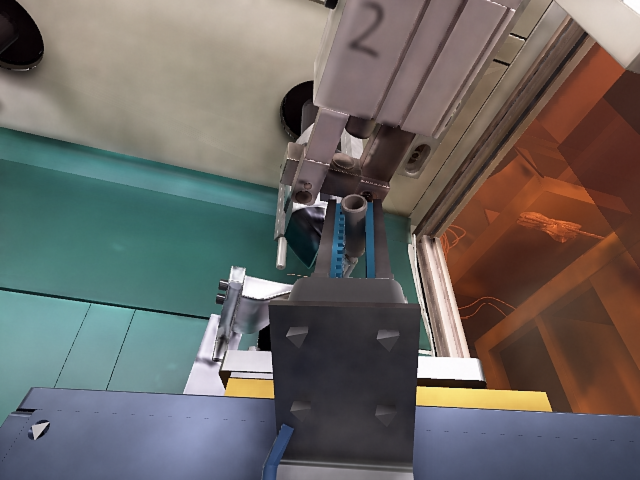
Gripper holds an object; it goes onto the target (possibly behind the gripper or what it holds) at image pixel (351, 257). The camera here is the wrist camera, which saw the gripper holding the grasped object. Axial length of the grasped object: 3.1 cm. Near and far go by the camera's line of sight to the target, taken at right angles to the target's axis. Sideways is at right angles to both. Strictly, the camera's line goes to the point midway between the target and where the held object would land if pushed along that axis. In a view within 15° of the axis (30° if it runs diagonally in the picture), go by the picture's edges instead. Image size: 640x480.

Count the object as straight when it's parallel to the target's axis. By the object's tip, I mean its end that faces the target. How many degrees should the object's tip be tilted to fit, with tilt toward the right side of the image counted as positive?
-20°
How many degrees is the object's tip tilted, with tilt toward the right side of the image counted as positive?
20°
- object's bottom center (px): (355, 250)
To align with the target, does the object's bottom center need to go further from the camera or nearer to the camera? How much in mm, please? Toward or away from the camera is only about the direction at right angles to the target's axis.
1 mm nearer
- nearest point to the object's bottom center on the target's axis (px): (354, 251)
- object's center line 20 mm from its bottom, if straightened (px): (371, 222)
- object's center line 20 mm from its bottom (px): (354, 220)
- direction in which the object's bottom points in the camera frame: [0.08, 0.67, 0.74]
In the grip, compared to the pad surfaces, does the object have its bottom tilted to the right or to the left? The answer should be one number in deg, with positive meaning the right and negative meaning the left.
0
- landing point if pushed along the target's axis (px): (351, 255)
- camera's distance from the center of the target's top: 19.5 cm
